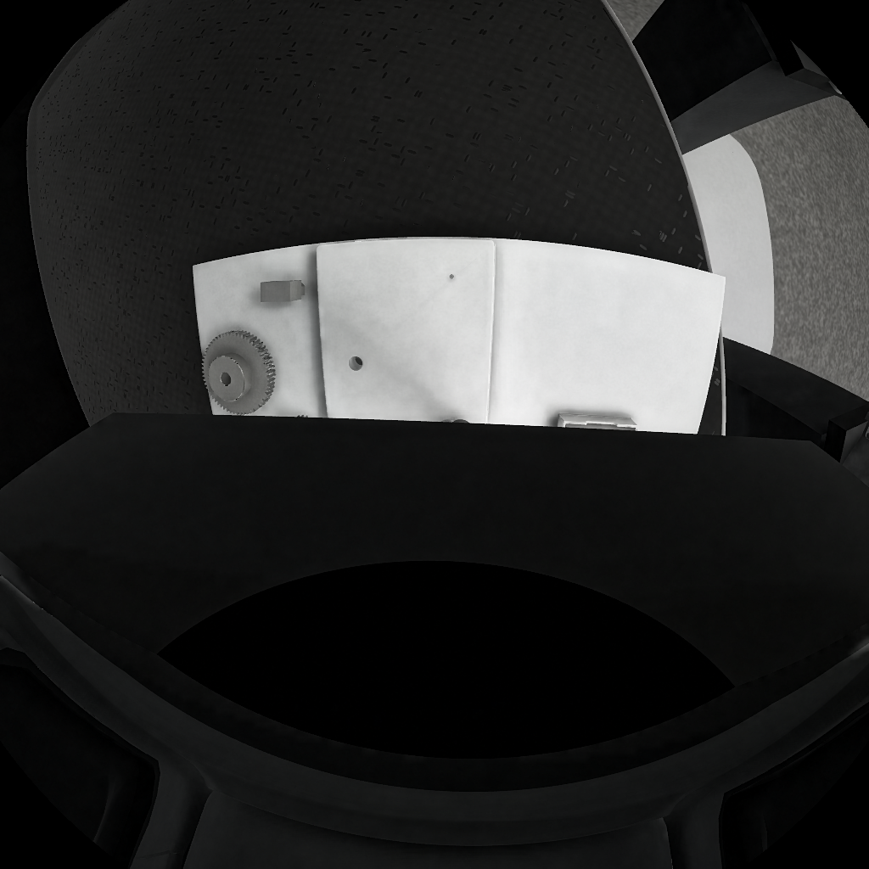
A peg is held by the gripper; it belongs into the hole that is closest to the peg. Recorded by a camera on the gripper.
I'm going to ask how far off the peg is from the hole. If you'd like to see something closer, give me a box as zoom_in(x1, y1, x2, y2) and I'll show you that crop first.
zoom_in(400, 380, 500, 480)
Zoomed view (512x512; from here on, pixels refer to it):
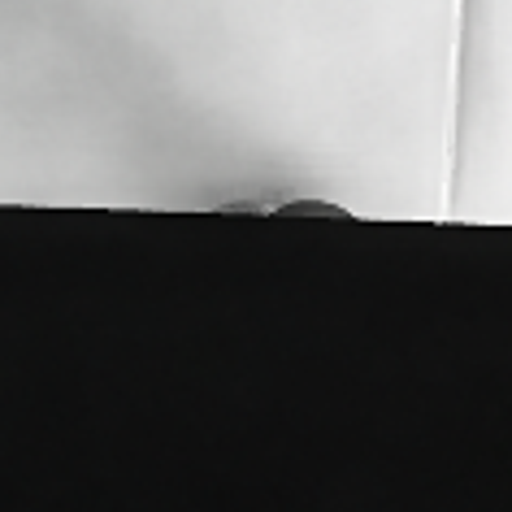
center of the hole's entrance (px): (249, 263)
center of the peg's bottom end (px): (310, 263)
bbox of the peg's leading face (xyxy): [244, 199, 376, 326]
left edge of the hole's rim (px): (181, 256)
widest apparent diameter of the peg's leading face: 132 px
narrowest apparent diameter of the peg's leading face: 126 px
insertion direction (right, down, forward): [0.10, -0.41, 0.90]
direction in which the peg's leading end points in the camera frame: [0.08, -0.28, 0.96]
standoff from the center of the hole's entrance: 5.7 mm
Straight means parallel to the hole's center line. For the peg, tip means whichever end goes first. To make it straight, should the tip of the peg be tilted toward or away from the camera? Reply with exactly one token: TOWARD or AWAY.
TOWARD
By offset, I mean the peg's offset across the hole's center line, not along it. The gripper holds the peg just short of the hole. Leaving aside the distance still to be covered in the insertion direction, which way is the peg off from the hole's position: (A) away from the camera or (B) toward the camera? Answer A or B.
B
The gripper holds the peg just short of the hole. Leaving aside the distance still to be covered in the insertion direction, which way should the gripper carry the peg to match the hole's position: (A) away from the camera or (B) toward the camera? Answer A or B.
A
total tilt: 8°
